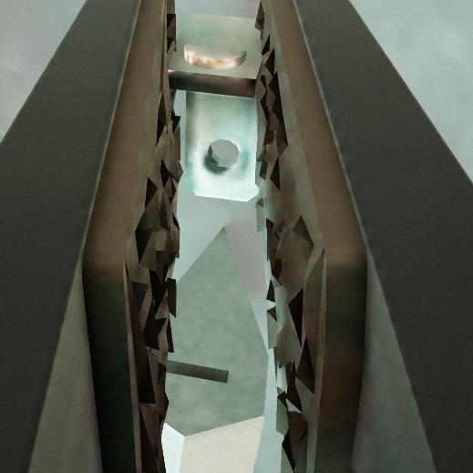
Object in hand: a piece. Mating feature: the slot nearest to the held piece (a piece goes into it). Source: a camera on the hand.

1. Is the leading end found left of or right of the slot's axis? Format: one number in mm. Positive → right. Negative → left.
0
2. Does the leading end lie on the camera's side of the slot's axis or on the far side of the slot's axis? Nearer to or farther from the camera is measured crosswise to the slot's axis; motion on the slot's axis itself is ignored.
Camera's side
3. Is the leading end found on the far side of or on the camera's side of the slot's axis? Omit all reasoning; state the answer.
Camera's side
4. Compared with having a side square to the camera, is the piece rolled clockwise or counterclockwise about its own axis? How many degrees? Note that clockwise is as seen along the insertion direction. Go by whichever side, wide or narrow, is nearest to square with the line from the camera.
Clockwise, 8°
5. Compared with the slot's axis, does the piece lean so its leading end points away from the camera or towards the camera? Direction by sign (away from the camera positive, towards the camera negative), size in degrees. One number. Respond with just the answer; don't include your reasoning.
1
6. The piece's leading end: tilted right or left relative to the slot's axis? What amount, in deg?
Right, 5°
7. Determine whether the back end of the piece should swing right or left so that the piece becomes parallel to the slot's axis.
Right
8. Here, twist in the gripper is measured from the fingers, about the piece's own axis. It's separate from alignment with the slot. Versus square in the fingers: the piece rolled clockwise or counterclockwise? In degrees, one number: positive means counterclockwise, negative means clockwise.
-10
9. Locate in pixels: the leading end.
(222, 194)
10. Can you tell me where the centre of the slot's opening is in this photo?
(196, 371)
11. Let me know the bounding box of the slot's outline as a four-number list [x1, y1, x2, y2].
[163, 359, 229, 383]
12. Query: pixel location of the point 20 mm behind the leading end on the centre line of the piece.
(230, 38)
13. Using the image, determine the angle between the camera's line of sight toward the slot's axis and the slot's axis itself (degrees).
45°
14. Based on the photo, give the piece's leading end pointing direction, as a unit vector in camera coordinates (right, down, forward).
[-0.04, 0.88, 0.48]
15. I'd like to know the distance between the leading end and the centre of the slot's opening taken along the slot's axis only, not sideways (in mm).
37 mm
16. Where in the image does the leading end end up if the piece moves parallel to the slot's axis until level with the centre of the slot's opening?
(189, 415)
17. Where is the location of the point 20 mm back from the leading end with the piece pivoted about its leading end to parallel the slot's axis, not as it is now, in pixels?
(246, 38)
